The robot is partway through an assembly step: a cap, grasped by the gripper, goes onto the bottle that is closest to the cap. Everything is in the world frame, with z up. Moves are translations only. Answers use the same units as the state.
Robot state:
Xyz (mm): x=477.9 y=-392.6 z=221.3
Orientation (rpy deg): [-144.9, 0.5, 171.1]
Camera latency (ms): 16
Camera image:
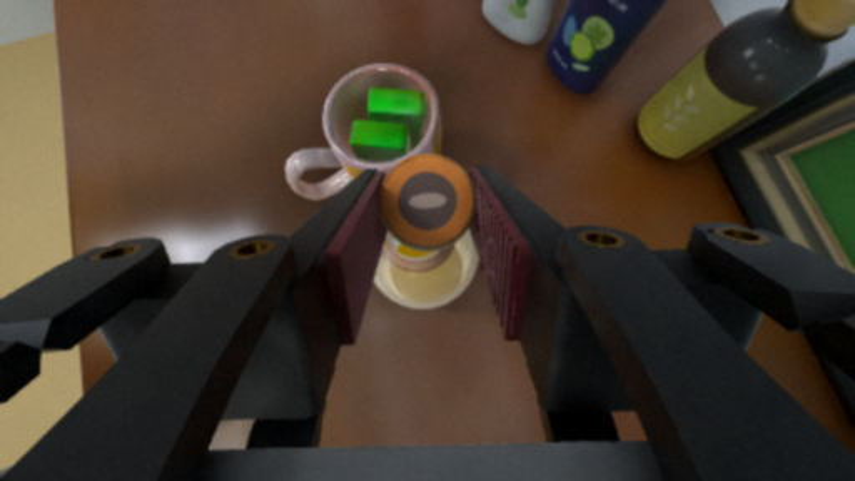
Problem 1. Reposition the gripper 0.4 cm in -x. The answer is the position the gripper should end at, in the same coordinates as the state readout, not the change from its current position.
x=473.9 y=-392.6 z=221.3
